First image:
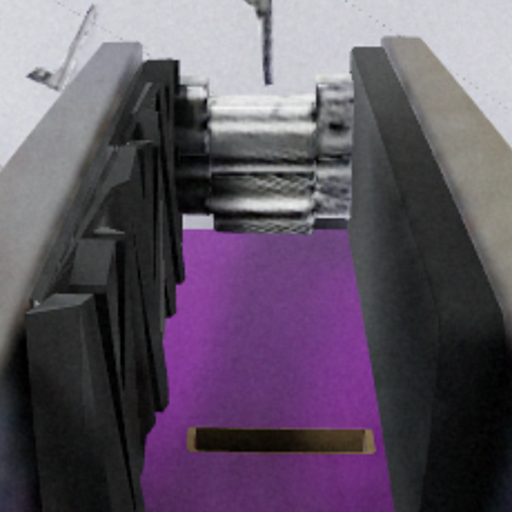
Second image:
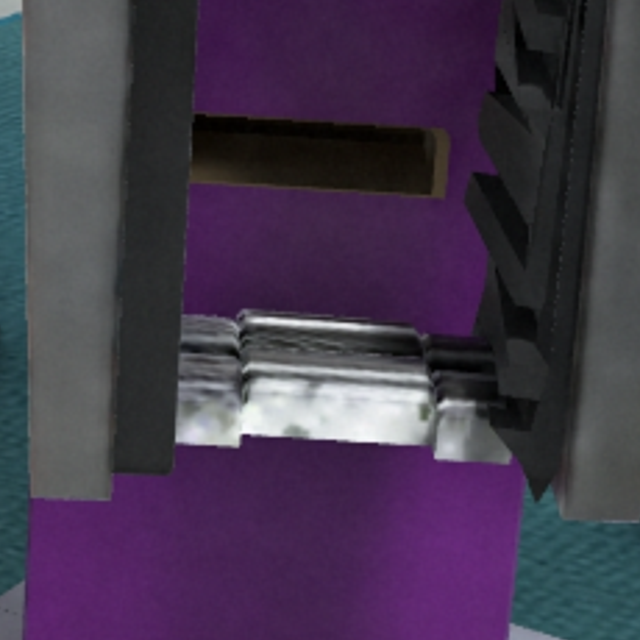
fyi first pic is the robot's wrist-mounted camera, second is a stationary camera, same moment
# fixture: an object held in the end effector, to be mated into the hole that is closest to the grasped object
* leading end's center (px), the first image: (264, 230)
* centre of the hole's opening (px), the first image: (280, 440)
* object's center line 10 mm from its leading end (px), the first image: (263, 136)
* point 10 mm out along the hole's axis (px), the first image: (282, 362)
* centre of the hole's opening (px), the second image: (284, 153)
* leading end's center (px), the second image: (323, 333)
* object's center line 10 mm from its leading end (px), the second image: (332, 390)
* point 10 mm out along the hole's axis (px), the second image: (285, 209)
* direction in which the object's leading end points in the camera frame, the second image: [-0.05, -0.25, 0.97]
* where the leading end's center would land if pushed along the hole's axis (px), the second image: (315, 184)
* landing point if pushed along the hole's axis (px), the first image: (261, 430)

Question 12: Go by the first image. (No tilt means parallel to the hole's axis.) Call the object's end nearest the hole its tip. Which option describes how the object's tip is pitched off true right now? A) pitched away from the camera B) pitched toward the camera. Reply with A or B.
A

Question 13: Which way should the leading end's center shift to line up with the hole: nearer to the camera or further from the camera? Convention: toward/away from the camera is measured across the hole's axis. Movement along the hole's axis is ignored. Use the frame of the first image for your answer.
nearer

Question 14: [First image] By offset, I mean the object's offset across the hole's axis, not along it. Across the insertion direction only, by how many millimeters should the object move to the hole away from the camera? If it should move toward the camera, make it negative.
-1.9 mm

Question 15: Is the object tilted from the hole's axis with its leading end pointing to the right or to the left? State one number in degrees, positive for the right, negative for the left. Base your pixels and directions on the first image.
1

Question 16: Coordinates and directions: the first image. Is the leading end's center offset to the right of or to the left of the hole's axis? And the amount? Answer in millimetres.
left, 2.1 mm

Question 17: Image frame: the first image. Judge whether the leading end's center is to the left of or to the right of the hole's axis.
left
